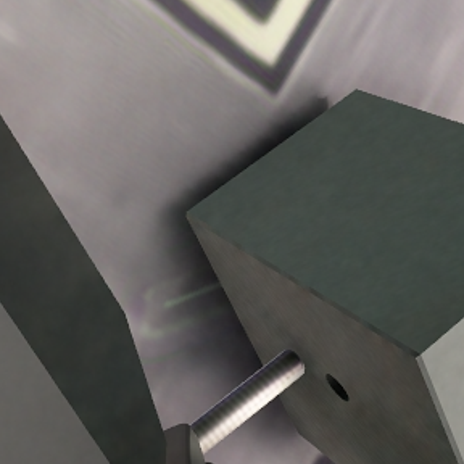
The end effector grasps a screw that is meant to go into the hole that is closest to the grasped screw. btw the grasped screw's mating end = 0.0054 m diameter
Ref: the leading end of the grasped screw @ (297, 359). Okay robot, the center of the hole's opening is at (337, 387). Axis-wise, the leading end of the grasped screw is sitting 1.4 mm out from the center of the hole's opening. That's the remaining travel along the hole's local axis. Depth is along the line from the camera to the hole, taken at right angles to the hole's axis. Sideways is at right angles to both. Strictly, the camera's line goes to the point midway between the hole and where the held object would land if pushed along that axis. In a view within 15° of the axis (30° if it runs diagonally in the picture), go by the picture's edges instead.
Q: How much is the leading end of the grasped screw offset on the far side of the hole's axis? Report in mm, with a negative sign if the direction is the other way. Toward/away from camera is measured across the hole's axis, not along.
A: +4

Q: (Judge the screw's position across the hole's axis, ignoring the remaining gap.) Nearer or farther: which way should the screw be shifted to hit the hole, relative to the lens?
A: Nearer

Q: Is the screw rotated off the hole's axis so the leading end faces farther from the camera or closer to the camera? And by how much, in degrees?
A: 0°
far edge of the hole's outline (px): (333, 390)
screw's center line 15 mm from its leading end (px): (232, 410)
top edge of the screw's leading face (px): (287, 347)
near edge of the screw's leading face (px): (300, 356)
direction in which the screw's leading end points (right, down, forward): [0.77, -0.56, 0.30]
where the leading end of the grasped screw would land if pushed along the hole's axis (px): (303, 354)
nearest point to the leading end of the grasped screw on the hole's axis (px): (331, 392)
